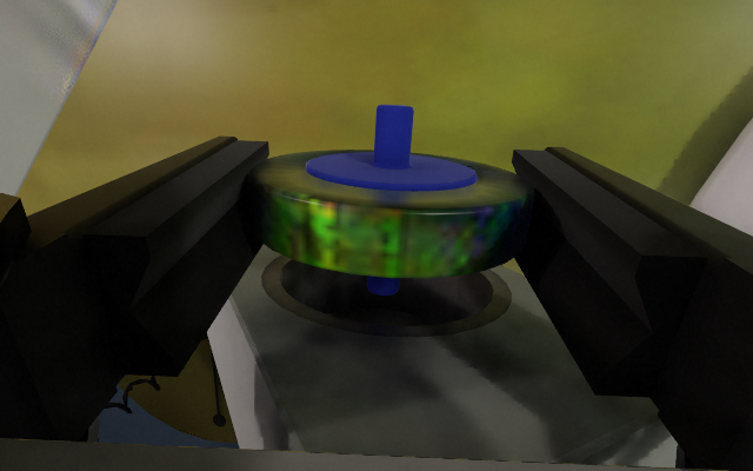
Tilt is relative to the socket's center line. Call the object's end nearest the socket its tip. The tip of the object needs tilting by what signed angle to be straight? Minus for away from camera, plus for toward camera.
+4°

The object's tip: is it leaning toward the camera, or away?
away

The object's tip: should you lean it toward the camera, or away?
toward

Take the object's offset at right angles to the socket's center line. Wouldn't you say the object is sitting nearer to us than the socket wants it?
Yes

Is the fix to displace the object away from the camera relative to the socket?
Yes

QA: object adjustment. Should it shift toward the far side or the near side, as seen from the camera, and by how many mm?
Far side, 19.6 mm

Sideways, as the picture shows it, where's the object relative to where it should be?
Too far left

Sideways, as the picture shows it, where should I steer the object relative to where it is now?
Further right

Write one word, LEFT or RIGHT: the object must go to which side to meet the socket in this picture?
RIGHT
